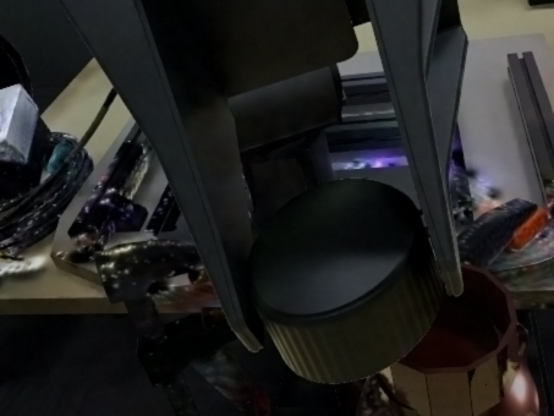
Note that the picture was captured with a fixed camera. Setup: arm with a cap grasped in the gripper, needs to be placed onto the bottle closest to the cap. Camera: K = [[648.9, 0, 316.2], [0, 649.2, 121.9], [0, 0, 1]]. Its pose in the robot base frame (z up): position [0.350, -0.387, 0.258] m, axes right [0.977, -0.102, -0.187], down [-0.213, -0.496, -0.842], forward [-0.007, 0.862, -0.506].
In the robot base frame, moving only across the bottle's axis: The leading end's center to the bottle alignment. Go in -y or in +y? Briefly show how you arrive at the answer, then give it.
Move right ≈ 17.6 mm, along [1.00, -0.08, 0.00]
Move away from the camera ≈ 5.7 mm, along [0.08, 1.00, 0.00]
y: 17.6 × -0.08 + 5.7 × 1.0 = 4.3 mm
=> +y
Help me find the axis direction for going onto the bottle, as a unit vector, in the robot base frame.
[0.00, 0.00, -1.00]
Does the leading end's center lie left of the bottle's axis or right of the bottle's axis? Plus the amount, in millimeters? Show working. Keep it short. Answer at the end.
Leading end at [359, 306], bottle at [441, 311]
Gap along the axis ≈ 11.5 mm
Pushed straight on, it lands at [367, 342]
Its miss has a component of 77.8 px left
Scale that way ≈ 4.42 px/mm
Offset = 77.8 / 4.42 = 17.6 mm
=> left, 17.6 mm
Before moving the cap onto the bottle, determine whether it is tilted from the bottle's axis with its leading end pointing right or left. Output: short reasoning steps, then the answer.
Leading end at [359, 306]
20 mm back along its center line: [332, 243]
If it were straight, that would be at [344, 237]
The difference has a component of 12.4 px left
At about 5.0 px/mm, that's 12.4 / 5.0 = 2.5 mm
Its back end leans asin(2.5 / 20) = 7° that way, so its leading end points right
=> right
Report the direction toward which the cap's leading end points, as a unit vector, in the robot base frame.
[0.13, 0.04, -0.99]
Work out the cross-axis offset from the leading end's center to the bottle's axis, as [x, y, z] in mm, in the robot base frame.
[18.0, 4.2, 0.0]
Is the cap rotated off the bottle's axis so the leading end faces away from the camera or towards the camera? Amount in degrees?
away, 3°
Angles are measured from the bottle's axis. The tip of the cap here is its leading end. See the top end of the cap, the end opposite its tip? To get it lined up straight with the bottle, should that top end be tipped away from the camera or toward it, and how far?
Away from the camera, 3 degrees.
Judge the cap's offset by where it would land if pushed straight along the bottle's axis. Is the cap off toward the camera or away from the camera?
toward the camera
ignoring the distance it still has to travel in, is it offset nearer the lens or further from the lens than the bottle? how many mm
nearer the lens, 5.7 mm
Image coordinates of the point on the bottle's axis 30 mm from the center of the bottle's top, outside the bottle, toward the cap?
[427, 211]
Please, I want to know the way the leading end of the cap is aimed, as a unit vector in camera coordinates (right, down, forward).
[0.31, 0.79, 0.54]
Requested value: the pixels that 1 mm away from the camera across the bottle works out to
3.4
